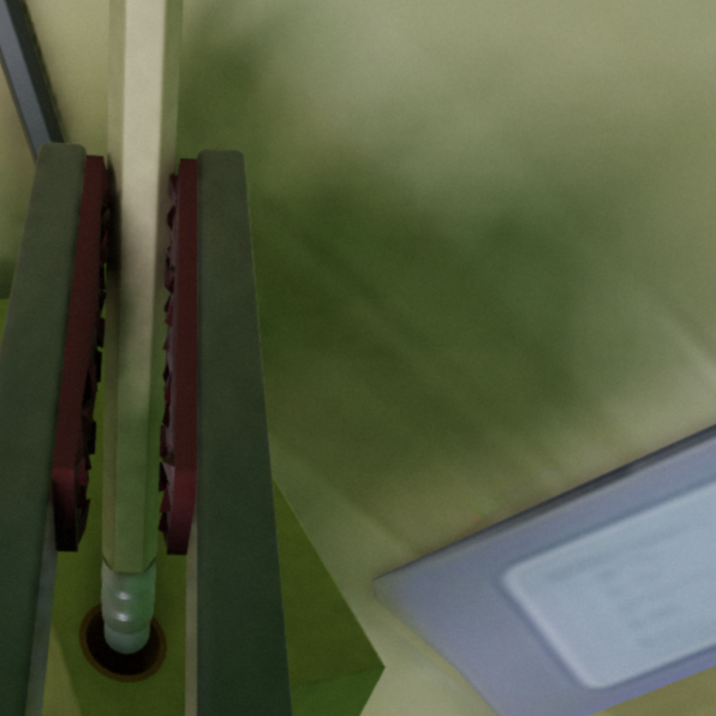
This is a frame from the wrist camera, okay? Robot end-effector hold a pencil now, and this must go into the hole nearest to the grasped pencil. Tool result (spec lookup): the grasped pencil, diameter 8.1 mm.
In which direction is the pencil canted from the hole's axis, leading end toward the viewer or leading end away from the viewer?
Away
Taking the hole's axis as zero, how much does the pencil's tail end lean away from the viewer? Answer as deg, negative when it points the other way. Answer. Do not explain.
-3
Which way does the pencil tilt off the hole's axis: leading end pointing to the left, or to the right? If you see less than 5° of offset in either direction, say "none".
Right
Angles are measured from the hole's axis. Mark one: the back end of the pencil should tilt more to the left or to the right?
right
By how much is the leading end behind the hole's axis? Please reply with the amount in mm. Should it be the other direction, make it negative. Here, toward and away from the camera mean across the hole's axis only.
0.3
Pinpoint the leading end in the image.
(126, 635)
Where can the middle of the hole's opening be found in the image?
(123, 639)
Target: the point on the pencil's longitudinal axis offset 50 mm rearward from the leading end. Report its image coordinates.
(134, 381)
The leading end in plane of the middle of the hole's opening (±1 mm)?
Yes
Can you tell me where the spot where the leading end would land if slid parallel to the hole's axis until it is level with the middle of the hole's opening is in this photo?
(125, 639)
